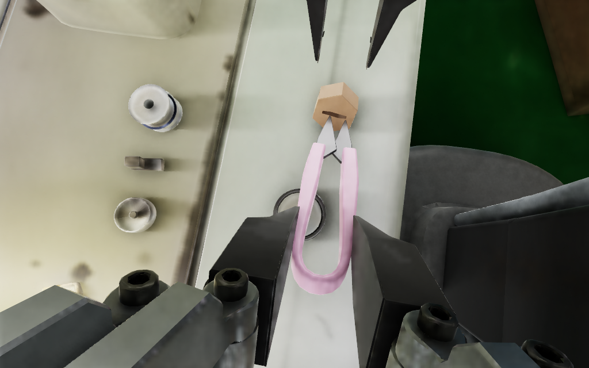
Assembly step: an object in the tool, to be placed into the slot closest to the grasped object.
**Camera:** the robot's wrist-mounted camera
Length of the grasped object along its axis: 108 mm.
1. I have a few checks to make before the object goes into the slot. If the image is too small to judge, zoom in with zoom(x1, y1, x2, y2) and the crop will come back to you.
zoom(280, 90, 380, 190)
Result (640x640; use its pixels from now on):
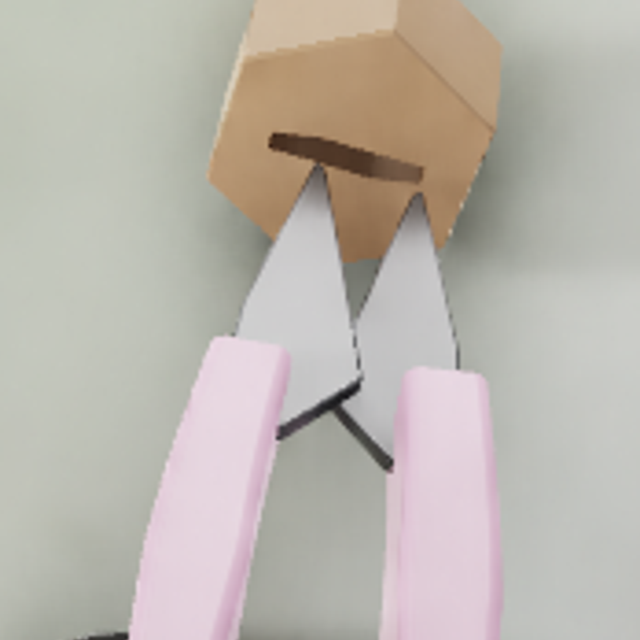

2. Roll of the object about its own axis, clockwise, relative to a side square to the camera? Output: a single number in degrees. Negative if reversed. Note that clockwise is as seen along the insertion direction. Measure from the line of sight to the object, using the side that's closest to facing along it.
+11

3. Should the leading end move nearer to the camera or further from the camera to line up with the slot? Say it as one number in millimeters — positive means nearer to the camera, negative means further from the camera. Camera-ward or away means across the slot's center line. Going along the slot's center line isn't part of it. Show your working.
Leading end at [368, 182], slot at [346, 158]
Gap along the axis ≈ 3.2 mm
Pushed straight in, it lands at [371, 161]
Its miss has a component of 0.6 px further from the camera
Scale that way ≈ 9.26 px/mm
Offset = 0.6 / 9.26 = 0.1 mm
=> +0.1

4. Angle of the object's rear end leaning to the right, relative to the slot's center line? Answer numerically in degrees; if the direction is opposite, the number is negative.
0

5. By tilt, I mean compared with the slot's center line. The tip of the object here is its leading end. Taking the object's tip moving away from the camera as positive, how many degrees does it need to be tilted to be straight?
-7°

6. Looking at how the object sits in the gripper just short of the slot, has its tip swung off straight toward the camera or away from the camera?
Its tip has swung 7° away from the camera.

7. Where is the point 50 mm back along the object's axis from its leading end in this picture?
[323, 529]

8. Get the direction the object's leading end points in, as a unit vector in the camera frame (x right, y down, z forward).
[0.17, -0.65, 0.74]

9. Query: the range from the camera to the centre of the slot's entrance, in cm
18.1 cm

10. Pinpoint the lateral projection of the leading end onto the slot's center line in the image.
[343, 178]

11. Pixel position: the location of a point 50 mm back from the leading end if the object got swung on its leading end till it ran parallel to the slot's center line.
[308, 587]

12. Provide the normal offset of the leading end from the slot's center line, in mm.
2.3 mm
